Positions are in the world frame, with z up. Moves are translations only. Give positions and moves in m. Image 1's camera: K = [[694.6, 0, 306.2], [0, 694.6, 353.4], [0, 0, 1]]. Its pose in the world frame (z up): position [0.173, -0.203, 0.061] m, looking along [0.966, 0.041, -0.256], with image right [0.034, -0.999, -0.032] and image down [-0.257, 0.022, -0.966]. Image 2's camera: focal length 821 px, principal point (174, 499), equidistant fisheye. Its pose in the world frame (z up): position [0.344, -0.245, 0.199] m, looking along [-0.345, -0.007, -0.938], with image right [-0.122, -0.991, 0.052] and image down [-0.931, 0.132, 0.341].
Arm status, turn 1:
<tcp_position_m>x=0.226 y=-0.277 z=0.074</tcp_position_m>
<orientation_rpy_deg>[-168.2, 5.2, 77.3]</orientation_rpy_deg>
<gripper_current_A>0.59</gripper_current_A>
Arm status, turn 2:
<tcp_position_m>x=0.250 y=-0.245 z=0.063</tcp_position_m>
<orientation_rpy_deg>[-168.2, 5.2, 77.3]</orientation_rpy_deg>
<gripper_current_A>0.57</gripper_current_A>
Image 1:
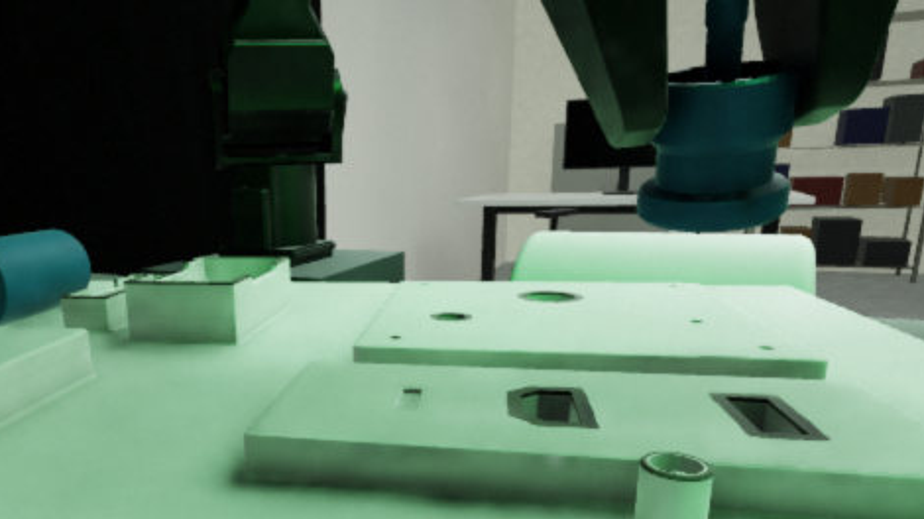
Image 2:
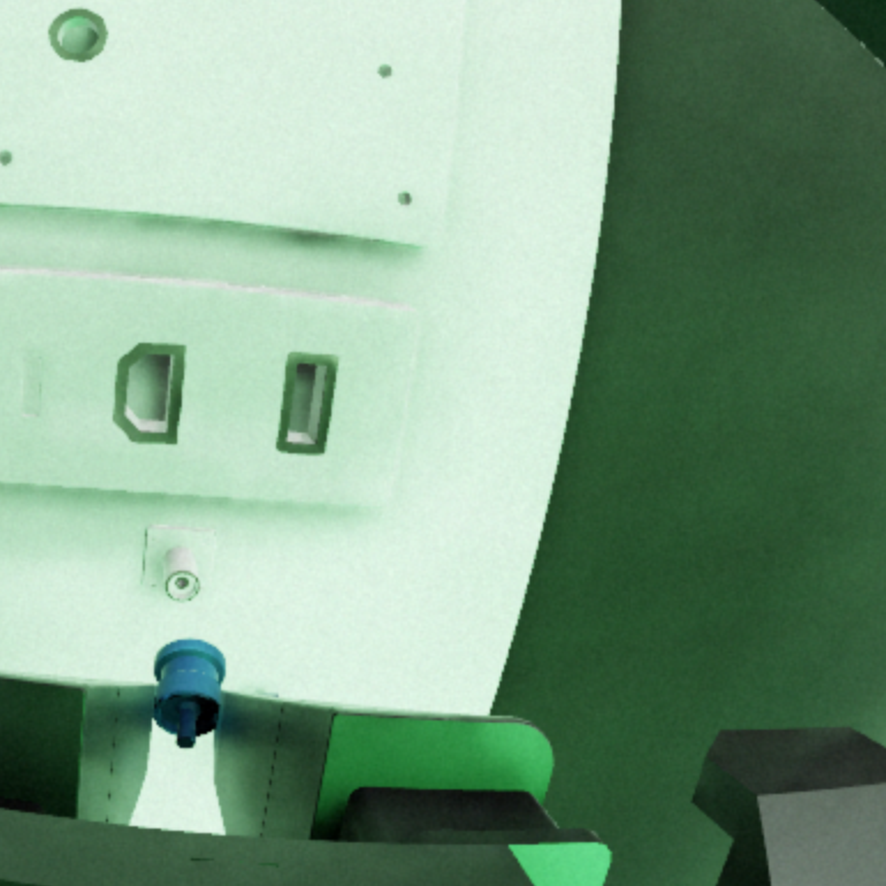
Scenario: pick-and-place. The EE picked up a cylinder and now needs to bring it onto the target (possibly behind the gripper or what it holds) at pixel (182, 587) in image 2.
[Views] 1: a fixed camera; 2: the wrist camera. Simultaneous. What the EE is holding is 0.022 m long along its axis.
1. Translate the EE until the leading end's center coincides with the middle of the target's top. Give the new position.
x=0.252 y=-0.246 z=0.032
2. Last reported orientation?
[-168.2, 5.2, 77.3]
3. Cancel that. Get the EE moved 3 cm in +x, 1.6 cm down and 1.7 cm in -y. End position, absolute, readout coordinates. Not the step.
x=0.280 y=-0.262 z=0.047
